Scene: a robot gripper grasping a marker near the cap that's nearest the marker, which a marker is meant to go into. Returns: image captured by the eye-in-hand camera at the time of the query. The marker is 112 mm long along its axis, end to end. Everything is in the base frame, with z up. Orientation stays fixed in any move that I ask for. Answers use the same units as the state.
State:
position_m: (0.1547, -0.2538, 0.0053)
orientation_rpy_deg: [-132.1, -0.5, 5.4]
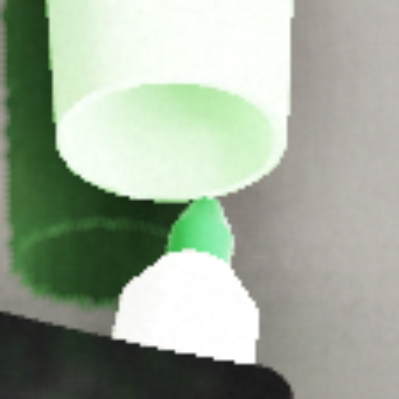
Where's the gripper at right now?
(0.1547, -0.2538, 0.0053)
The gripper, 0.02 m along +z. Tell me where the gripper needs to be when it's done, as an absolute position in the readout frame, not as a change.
(0.1547, -0.2538, 0.0253)
